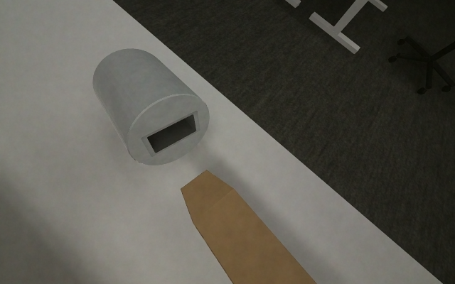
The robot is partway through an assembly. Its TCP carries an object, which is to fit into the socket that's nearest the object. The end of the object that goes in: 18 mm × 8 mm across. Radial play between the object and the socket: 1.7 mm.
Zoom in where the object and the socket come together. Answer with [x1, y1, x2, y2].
[90, 4, 370, 284]
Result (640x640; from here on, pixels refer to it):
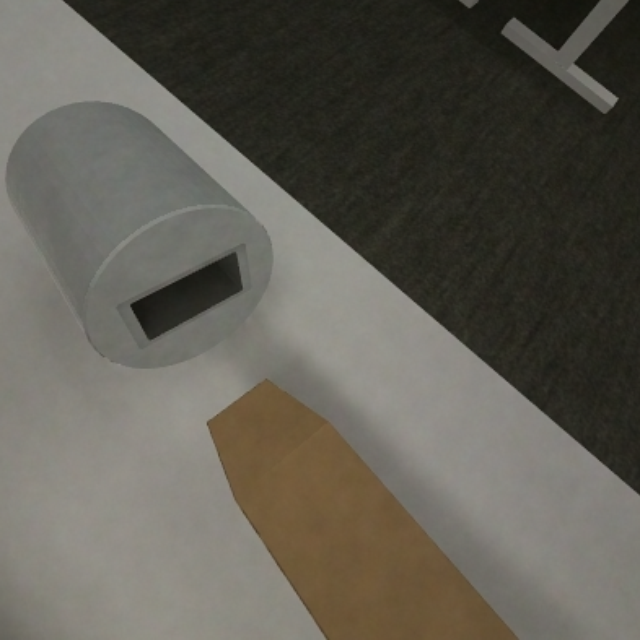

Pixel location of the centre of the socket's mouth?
[192, 296]

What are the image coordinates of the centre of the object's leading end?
[238, 401]

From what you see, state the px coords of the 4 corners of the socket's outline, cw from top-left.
[129, 304], [236, 250], [243, 289], [149, 341]

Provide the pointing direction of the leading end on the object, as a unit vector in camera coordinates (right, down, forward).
[-0.63, -0.63, 0.45]

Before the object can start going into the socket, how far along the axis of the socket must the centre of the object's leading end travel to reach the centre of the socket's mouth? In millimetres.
21 mm

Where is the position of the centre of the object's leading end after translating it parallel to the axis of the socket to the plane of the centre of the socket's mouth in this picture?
[179, 323]

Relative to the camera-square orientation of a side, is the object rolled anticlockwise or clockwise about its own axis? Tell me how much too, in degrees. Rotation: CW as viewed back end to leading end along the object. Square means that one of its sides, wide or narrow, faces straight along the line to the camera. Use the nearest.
Clockwise, 4 degrees

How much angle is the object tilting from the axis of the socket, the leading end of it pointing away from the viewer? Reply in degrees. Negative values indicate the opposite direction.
-1

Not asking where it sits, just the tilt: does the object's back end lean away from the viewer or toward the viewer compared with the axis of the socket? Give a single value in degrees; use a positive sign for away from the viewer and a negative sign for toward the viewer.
1

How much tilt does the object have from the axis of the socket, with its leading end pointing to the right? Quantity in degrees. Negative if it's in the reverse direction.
0

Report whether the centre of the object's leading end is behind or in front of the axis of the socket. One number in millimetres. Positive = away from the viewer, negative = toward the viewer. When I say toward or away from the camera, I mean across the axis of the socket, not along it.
5

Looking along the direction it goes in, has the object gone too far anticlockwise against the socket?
Yes
